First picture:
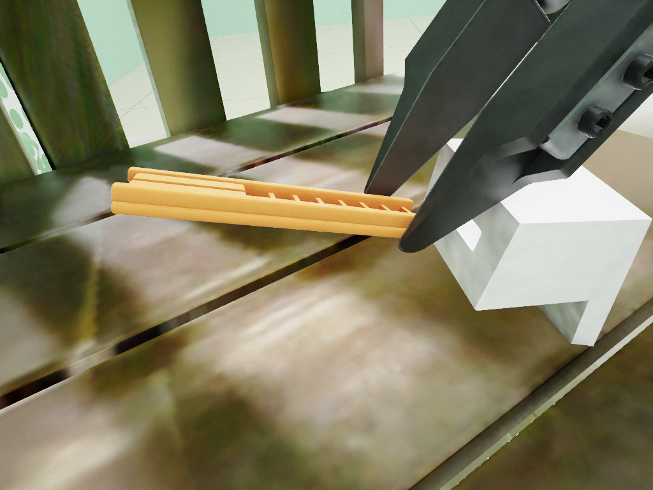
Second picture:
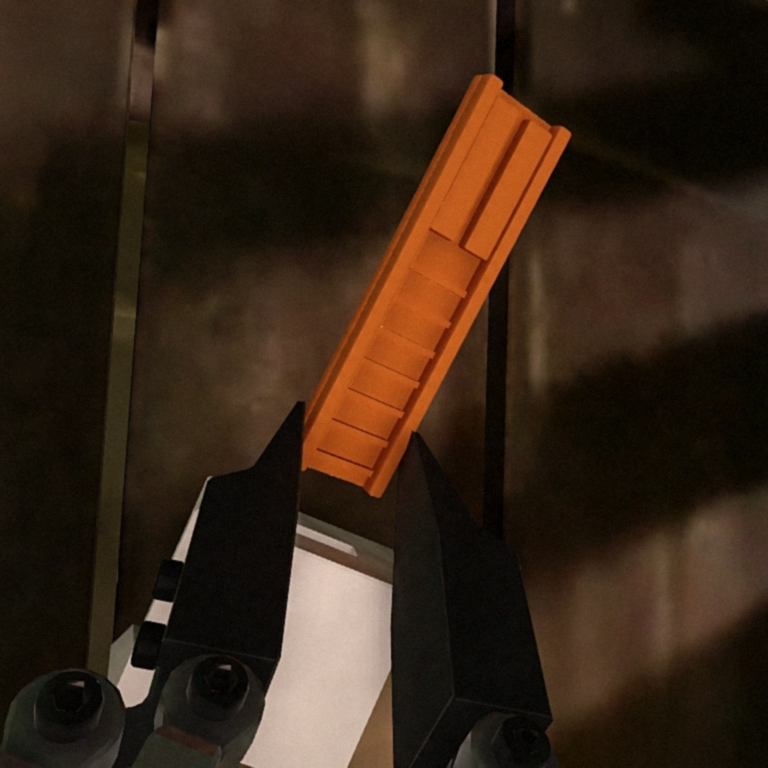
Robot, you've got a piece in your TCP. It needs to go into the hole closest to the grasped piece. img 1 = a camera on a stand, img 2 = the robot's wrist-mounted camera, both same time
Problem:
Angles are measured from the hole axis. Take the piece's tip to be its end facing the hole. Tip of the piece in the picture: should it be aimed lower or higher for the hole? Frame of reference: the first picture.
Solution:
higher
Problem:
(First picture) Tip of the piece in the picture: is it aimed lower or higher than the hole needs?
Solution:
lower
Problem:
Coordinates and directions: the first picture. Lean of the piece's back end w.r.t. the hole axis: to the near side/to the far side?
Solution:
near side
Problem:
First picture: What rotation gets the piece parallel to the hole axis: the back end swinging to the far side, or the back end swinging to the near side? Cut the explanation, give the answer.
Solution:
far side
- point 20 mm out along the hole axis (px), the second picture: [351, 428]
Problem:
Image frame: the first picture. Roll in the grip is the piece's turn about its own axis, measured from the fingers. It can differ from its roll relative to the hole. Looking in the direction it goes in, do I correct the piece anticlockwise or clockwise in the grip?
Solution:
clockwise
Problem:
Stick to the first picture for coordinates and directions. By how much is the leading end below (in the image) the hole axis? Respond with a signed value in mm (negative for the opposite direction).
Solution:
0
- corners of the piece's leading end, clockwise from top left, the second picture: [280, 454], [368, 486], [381, 500], [290, 468]
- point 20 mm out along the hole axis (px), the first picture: [390, 221]
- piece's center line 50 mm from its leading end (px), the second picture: [463, 222]
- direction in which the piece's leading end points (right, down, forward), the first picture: [0.96, 0.07, 0.28]
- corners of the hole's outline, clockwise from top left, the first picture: [448, 188], [482, 232], [472, 252], [440, 207]
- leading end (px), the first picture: [423, 218]
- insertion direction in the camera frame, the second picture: [-0.41, 0.91, 0.00]
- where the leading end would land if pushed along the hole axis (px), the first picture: [459, 217]
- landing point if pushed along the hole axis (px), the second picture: [307, 532]
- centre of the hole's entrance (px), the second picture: [305, 531]
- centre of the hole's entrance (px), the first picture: [459, 218]
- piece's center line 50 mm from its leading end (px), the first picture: [227, 198]
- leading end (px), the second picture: [331, 477]
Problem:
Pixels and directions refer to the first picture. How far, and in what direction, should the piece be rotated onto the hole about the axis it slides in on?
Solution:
19 degrees clockwise
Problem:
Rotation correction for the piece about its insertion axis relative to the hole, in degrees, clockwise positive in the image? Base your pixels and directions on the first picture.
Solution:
+19
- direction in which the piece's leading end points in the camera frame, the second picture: [-0.46, 0.88, 0.11]
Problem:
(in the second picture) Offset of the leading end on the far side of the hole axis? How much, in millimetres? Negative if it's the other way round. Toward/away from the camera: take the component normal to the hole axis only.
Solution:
0
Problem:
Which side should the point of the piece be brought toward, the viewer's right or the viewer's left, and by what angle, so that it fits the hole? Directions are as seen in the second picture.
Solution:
The viewer's right, 3°
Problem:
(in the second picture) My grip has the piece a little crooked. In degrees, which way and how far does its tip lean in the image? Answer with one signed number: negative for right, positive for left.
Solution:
3°
